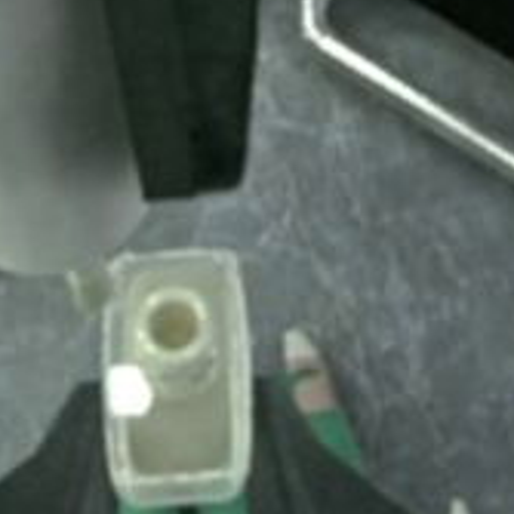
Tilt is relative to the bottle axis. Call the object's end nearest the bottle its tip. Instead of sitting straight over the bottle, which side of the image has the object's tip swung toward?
Right
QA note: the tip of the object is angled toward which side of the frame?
Right
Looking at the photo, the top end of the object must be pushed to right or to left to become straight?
right
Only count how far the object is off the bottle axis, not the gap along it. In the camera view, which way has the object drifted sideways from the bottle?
To the left
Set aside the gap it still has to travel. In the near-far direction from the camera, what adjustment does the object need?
Move it farther from the camera.
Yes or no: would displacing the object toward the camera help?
No
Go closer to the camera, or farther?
Farther.
